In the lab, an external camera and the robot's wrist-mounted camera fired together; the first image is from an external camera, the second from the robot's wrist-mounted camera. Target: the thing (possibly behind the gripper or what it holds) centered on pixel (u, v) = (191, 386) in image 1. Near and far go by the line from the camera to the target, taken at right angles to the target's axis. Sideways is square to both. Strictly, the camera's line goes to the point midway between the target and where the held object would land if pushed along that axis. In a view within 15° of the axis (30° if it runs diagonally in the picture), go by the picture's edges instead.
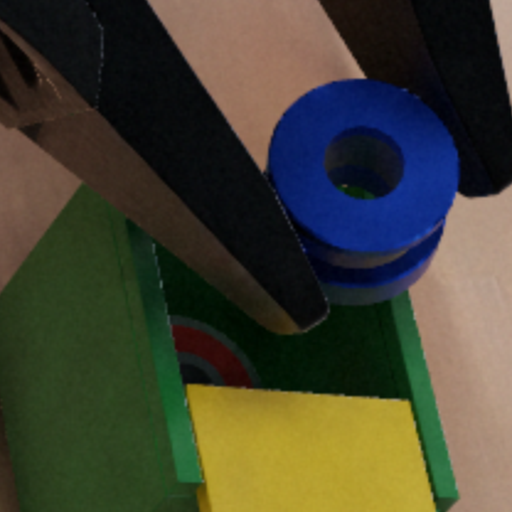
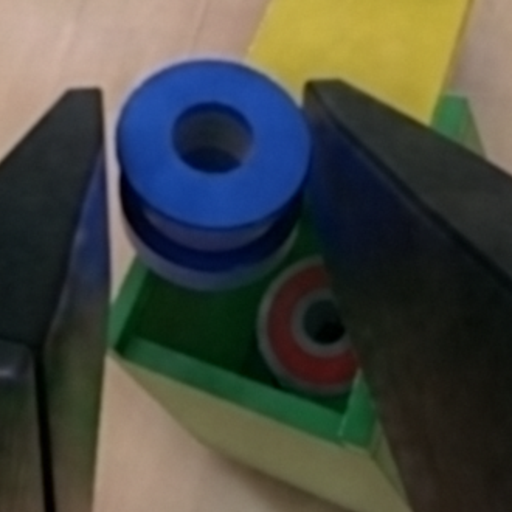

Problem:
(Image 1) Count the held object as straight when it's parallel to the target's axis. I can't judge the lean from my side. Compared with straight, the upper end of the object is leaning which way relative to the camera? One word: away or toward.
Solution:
toward
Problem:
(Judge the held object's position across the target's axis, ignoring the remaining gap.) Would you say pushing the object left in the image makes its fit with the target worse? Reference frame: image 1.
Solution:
No
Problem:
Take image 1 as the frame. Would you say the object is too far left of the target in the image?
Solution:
No
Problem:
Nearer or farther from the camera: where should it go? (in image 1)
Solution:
nearer
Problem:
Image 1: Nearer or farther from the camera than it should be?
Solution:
farther
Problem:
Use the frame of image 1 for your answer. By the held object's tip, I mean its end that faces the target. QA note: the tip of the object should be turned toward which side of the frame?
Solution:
Left
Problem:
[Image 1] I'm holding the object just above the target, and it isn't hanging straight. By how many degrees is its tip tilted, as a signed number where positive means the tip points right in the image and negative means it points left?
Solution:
11°
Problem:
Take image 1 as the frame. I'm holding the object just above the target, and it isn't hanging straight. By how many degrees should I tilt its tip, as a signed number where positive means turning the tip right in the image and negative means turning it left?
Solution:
-11°
